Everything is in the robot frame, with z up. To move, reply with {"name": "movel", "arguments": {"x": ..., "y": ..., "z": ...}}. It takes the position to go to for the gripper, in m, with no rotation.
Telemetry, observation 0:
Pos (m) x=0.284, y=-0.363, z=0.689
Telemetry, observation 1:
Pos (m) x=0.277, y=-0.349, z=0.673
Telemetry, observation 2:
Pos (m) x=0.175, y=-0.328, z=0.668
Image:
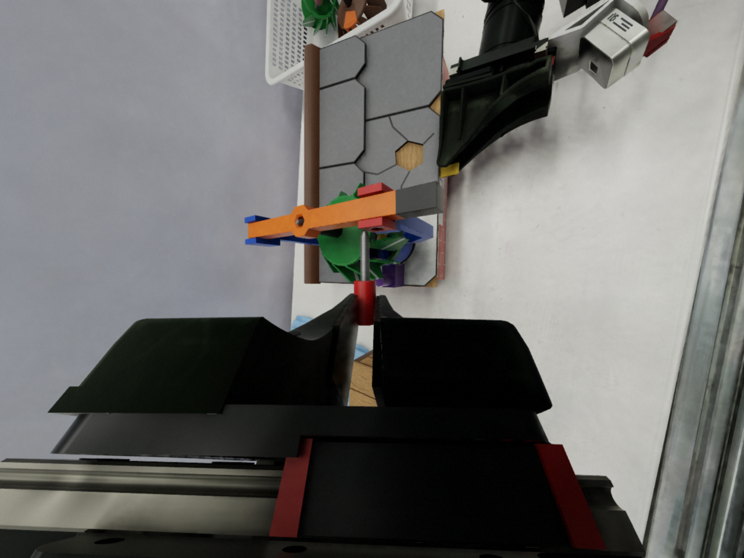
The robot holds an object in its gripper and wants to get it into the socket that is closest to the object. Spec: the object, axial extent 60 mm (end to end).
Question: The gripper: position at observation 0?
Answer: x=0.284, y=-0.363, z=0.689
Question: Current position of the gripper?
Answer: x=0.175, y=-0.328, z=0.668
